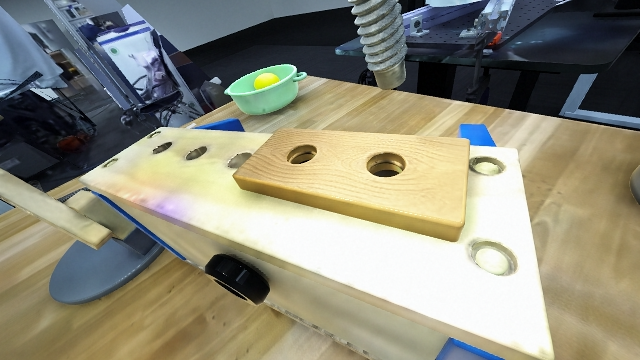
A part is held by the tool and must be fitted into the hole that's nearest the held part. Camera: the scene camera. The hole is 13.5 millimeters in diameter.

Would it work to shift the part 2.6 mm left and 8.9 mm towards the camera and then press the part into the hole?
Not yet. Tilt the part's upper end 10° right and 9° away from the camera, pivoting on its bottom. Then make that move, and guide it straight in.
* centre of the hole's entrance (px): (385, 163)
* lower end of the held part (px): (391, 82)
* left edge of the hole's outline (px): (366, 164)
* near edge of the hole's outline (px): (385, 176)
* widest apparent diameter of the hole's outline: 39 px
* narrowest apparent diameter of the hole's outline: 24 px
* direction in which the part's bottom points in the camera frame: [0.42, 0.58, 0.70]
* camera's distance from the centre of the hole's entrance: 8.3 cm
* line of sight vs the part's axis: 60°
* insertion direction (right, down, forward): [0.23, 0.72, 0.66]
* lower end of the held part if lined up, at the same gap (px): (383, 96)
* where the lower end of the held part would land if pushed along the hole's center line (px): (392, 148)
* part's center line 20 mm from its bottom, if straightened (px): (391, 1)
